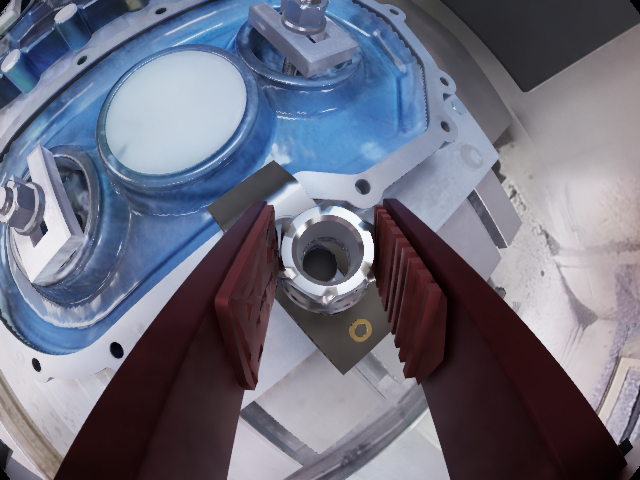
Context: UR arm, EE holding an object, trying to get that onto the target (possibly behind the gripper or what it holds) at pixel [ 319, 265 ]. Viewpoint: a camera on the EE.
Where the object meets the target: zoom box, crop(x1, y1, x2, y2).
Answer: crop(240, 180, 390, 330)
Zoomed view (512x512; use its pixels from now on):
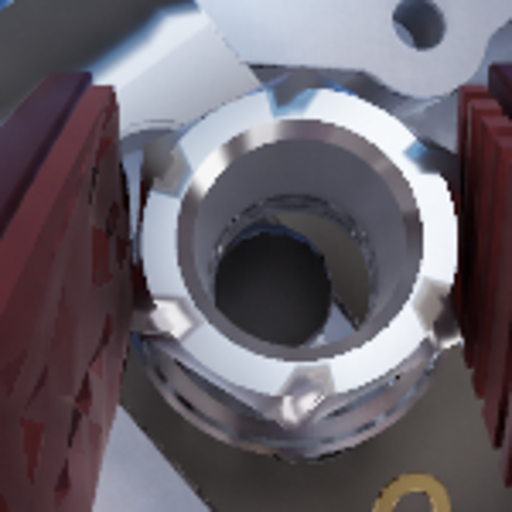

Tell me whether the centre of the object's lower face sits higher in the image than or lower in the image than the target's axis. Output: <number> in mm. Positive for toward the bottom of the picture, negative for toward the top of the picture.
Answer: -0.3

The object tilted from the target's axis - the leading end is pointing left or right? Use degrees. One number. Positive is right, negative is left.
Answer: 13

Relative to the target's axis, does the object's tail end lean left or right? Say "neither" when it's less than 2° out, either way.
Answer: left

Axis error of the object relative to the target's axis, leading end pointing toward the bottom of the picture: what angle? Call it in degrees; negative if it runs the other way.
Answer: 7

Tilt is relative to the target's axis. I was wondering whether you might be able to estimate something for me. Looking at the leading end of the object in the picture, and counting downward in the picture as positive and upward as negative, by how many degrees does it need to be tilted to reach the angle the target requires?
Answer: -7°

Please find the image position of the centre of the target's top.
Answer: [272, 292]

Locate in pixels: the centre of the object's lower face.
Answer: [292, 288]

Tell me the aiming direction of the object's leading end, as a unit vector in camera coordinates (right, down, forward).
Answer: [0.00, 0.23, 0.97]

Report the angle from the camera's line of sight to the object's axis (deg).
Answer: 8°

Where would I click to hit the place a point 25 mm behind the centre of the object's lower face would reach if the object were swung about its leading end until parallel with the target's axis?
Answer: [382, 279]

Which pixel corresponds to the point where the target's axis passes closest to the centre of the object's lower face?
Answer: [286, 291]

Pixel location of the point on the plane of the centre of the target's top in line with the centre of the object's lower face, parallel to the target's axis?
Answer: [277, 290]

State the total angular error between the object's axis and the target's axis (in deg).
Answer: 15°
